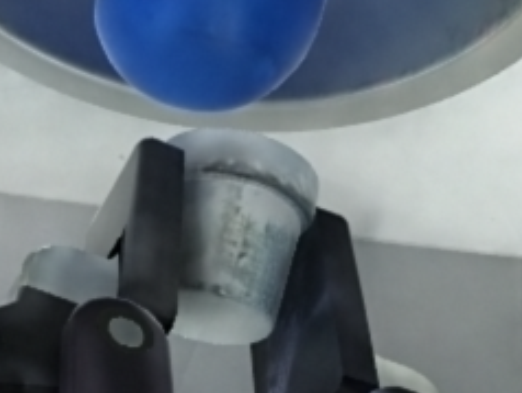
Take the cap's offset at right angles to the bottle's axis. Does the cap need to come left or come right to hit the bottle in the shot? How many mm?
Left, 8 mm

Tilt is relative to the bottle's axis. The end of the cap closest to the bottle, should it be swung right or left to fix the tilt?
It should be swung left.

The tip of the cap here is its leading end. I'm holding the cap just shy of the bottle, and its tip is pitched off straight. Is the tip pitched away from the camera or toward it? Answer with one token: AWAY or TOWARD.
TOWARD
